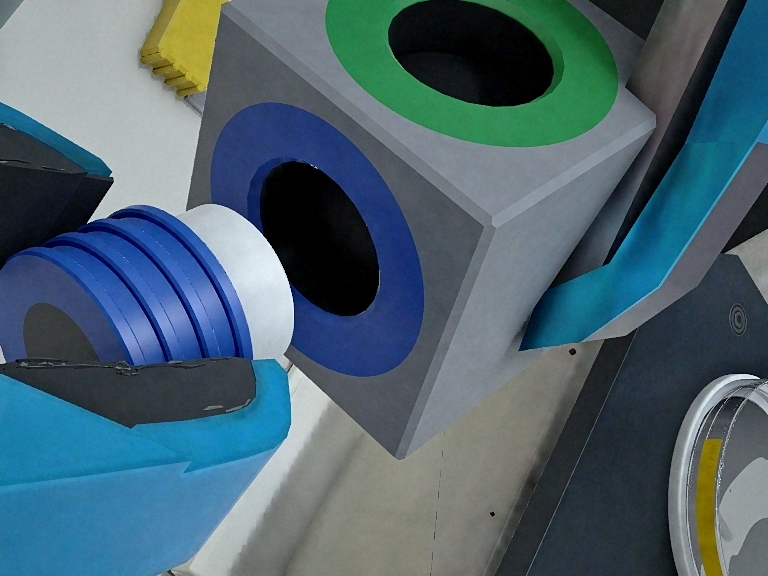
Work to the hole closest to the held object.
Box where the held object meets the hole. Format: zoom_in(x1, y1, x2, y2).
zoom_in(0, 20, 460, 480)
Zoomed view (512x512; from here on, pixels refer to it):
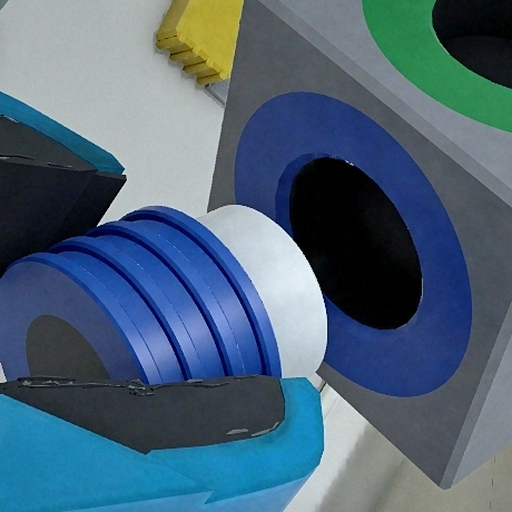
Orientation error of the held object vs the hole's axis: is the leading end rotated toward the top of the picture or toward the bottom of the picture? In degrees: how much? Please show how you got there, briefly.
Leading end at (264, 293)
30 mm back along its center line: (120, 364)
If it were straight, that would be at (123, 374)
The difference has a component of 10.1 px toward the top of the picture
At about 6.45 px/mm, that's 10.1 / 6.45 = 1.6 mm
Its tail end leans asin(1.6 / 30) = 3° that way, so its leading end points toward the bottom of the picture
Answer: 3° down
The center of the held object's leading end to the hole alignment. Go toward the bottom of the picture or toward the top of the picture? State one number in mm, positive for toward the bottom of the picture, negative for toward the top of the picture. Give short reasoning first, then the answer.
Leading end at (264, 293), hole at (346, 248)
Gap along the axis ≈ 19.0 mm
Pushed straight in, it lands at (344, 247)
Its miss has a component of 2.4 px toward the top of the picture
Scale that way ≈ 5.74 px/mm
Offset = 2.4 / 5.74 = 0.4 mm
Answer: 0.4
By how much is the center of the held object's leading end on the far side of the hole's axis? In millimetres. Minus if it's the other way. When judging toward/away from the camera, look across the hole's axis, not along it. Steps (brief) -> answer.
Leading end at (264, 293), hole at (346, 248)
Gap along the axis ≈ 19.0 mm
Pushed straight in, it lands at (344, 247)
Its miss has a component of 0.6 px further from the camera
Scale that way ≈ 3.35 px/mm
Offset = 0.6 / 3.35 = 0.2 mm
Answer: 0.2
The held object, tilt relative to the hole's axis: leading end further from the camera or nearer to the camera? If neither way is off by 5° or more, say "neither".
neither
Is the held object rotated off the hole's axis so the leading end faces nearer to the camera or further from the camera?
Further
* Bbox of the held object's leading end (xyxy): [202, 202, 331, 380]
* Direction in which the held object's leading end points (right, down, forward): [0.68, -0.37, 0.63]
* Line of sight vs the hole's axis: 54°
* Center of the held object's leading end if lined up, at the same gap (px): (266, 295)
